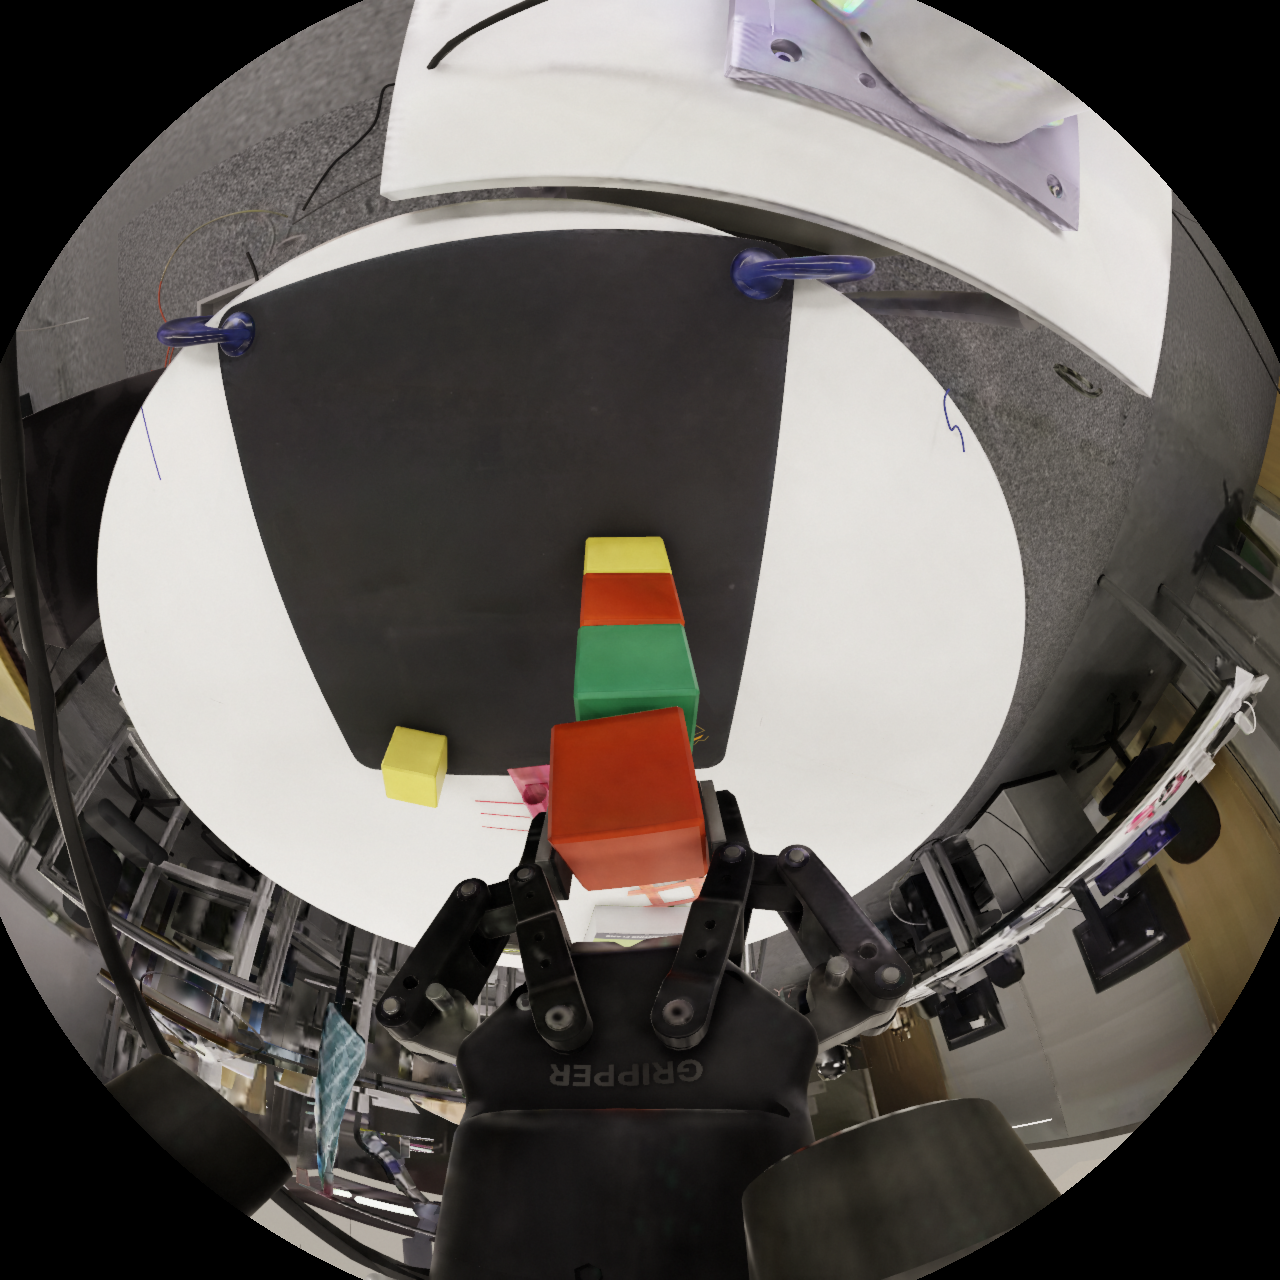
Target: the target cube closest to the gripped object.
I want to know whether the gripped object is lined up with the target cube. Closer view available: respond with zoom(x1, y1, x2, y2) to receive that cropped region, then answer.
zoom(490, 690, 740, 940)
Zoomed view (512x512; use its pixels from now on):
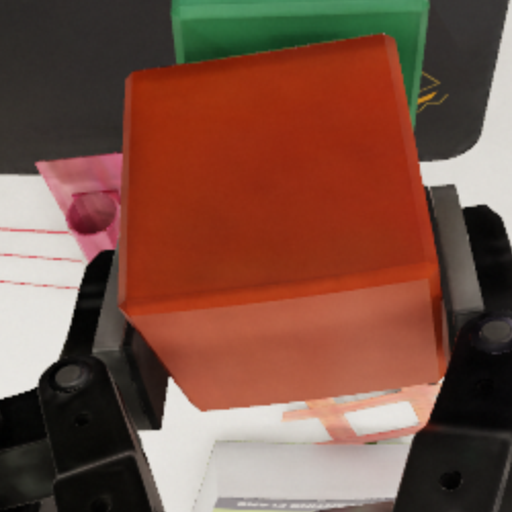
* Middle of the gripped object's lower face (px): (279, 125)
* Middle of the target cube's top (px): (301, 98)
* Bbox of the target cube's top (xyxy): [174, 6, 428, 174]
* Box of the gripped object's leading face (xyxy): [125, 25, 410, 203]
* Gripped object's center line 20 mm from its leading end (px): (286, 210)
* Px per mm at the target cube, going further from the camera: 3.3
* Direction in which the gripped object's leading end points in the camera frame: [-0.08, -0.65, 0.75]
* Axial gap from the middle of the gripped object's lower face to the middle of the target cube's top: 7.3 mm
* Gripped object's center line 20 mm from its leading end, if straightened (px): (284, 205)
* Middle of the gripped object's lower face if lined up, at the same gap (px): (304, 125)
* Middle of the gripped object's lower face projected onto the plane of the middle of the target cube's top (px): (277, 98)
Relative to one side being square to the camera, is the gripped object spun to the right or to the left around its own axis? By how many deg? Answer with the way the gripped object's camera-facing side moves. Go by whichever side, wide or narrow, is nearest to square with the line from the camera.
7° left
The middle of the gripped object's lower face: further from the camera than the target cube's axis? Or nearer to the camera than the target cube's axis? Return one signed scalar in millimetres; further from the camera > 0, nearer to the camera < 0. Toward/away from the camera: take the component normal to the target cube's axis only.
-0.5
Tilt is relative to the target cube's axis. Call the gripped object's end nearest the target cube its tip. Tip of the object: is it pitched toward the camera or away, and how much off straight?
Toward, 5°
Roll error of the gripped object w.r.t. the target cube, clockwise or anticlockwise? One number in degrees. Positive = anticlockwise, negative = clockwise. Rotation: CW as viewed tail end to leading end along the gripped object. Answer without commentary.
10
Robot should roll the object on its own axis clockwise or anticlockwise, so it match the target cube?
clockwise
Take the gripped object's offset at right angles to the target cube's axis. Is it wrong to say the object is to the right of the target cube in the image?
Yes
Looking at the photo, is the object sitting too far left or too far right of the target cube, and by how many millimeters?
Too far left, 4.9 mm
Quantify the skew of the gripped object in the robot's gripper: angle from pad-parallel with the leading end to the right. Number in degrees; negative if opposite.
-1
